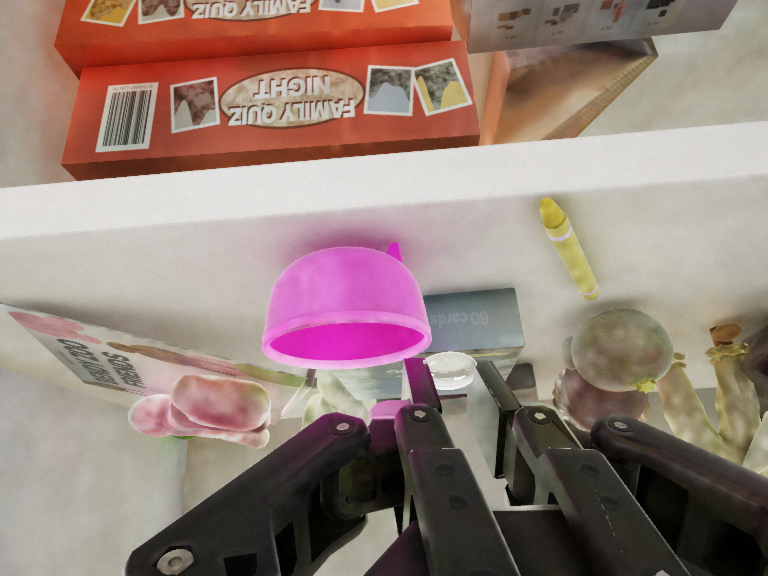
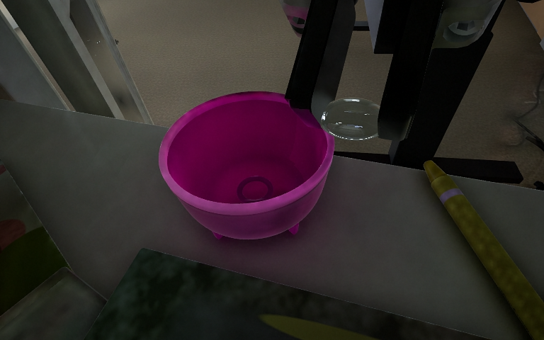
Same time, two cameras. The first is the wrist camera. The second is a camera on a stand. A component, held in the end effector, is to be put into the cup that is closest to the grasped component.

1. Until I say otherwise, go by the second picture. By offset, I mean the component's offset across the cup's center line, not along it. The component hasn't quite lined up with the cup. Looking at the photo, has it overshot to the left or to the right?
It has overshot to the right.
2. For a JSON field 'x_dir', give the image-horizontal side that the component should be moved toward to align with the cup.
left
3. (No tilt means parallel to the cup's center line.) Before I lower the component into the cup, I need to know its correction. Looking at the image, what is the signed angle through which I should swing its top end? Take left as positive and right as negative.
2°
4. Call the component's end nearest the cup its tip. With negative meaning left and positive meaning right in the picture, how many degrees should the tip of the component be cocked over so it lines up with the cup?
2°
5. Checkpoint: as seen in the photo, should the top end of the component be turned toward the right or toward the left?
left
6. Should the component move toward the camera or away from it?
away
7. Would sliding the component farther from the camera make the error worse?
No
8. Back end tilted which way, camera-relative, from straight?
Away from the camera.
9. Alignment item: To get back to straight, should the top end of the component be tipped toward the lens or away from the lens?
The top end should be tipped 13° toward the lens.
